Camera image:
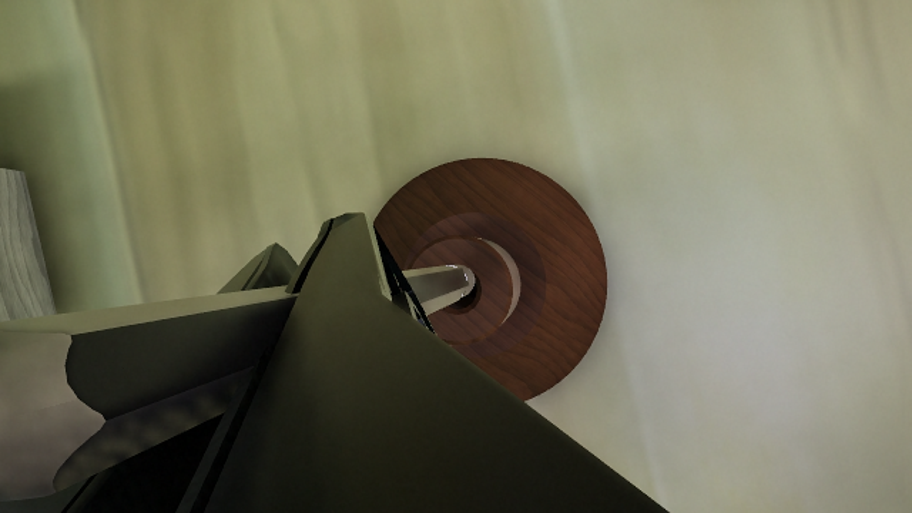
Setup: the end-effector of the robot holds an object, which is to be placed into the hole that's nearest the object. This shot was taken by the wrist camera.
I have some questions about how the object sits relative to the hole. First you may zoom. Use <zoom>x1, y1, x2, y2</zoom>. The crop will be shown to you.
<zoom>390, 200, 540, 350</zoom>
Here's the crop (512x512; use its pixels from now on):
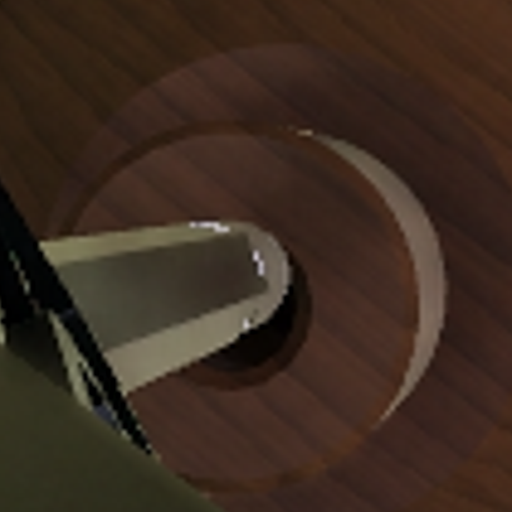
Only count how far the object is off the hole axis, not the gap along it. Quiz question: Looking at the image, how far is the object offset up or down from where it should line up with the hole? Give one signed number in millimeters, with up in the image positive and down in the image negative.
+2.4 mm
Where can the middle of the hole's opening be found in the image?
(228, 307)
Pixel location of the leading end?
(241, 273)
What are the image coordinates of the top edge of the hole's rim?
(228, 232)
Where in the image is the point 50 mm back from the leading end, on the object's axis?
(136, 303)
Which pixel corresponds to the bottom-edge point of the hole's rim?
(228, 381)
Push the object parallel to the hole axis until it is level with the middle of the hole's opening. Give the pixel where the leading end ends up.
(243, 272)
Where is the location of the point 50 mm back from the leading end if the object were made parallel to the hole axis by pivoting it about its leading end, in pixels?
(132, 296)
